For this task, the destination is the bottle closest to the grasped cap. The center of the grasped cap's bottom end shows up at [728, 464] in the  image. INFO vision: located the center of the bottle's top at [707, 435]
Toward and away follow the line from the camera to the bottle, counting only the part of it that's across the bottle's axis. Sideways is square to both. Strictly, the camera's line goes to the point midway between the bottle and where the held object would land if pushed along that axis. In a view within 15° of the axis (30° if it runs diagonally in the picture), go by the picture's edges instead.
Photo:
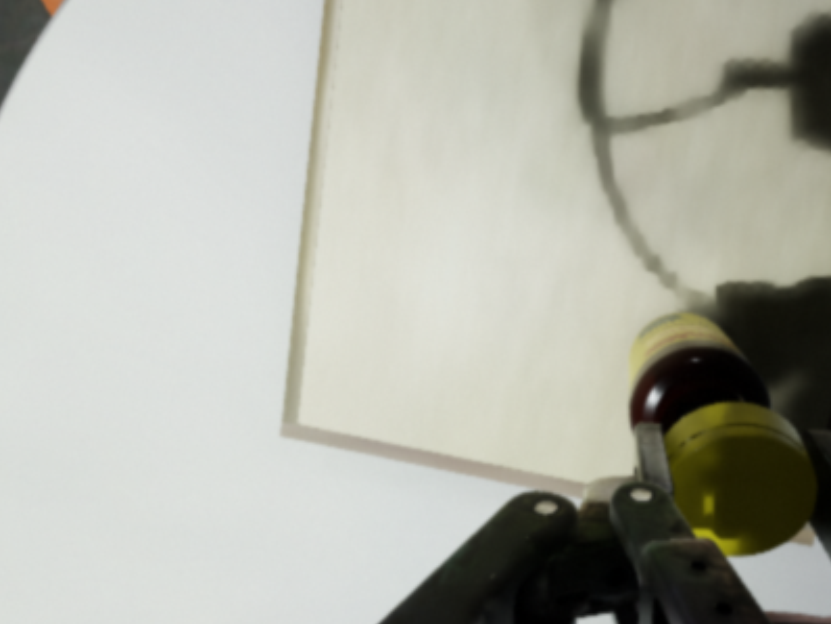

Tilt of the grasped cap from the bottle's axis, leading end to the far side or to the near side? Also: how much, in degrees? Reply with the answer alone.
Near side, 14°
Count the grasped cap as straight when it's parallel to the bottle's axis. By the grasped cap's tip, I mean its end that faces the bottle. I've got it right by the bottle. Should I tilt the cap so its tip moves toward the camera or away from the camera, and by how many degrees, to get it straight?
Tip away from the camera, 14°
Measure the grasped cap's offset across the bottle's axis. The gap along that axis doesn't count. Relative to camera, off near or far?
Near
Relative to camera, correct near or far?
Far
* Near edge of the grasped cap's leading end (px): [704, 406]
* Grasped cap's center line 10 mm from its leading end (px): [735, 488]
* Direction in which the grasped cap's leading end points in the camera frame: [0.05, -0.41, 0.91]
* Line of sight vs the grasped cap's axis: 38°
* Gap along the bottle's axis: 33.2 mm
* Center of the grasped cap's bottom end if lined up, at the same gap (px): [723, 476]
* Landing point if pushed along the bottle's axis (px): [712, 425]
